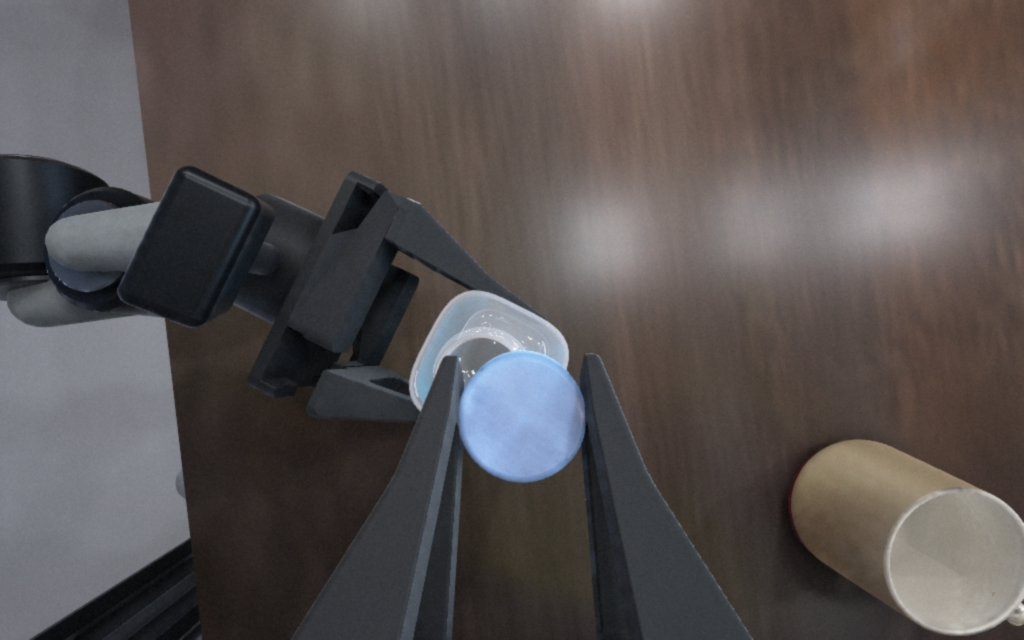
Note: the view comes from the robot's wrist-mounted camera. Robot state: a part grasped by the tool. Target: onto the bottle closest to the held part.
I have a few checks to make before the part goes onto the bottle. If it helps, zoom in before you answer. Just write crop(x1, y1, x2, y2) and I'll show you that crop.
crop(330, 280, 600, 550)
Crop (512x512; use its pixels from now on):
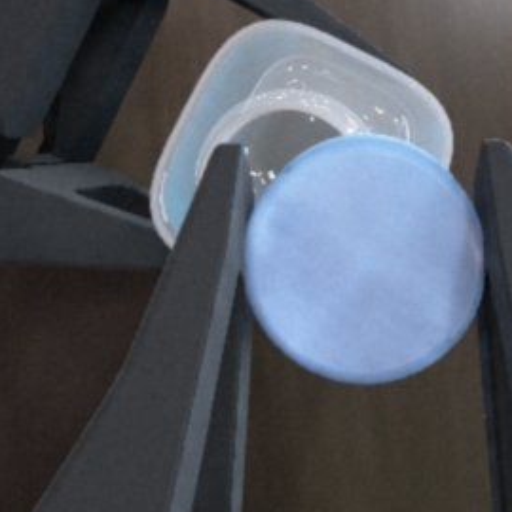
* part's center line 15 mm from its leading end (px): x=363, y=262
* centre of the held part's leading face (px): x=364, y=243
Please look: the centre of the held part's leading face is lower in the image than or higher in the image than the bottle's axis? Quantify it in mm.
lower, 5.7 mm
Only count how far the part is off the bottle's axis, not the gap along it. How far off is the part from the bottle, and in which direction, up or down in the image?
5.7 mm down
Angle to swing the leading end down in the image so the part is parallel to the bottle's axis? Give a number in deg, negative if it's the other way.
0.3
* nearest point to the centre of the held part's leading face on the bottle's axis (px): x=276, y=202
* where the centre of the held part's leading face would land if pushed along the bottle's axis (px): x=364, y=231
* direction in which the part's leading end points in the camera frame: [0.03, 0.02, 1.00]
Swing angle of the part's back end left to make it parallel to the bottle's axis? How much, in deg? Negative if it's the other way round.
-1.1
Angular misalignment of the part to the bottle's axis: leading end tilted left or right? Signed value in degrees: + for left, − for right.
-1.1
